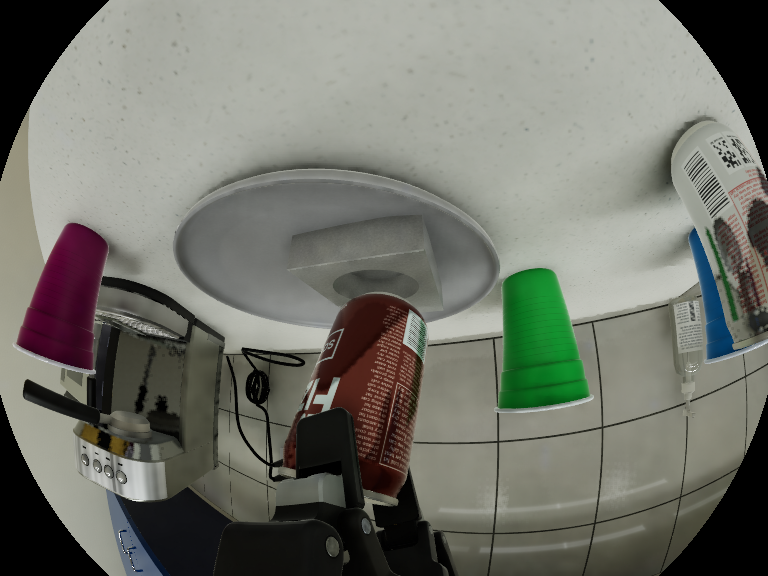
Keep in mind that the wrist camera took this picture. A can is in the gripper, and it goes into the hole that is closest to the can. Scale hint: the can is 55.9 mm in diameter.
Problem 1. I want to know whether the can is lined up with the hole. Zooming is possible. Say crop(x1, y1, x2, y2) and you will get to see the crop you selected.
crop(210, 190, 490, 470)
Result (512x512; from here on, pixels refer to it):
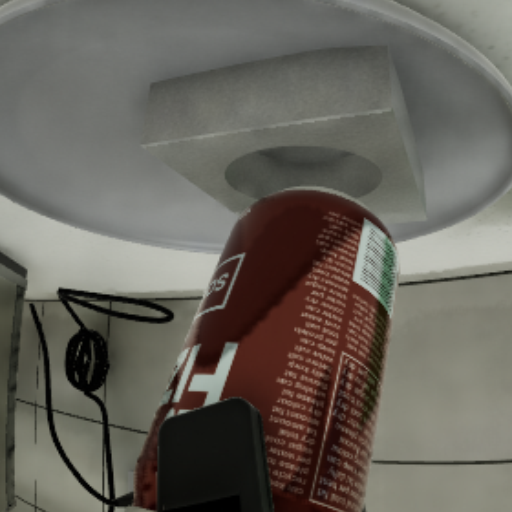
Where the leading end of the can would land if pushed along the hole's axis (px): [320, 174]
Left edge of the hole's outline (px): [225, 179]
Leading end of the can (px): [320, 234]

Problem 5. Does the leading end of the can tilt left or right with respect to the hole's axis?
Right
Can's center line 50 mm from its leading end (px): [284, 364]
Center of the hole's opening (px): [303, 179]

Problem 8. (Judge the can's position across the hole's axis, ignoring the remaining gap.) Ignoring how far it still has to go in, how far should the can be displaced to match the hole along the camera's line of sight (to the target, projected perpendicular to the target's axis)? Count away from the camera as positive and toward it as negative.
+5 mm

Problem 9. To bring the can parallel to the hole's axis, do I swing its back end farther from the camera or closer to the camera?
Farther

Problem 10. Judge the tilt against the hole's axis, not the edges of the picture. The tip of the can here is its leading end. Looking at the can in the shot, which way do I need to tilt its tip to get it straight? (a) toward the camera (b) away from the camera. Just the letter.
a
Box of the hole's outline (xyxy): [224, 145, 382, 205]
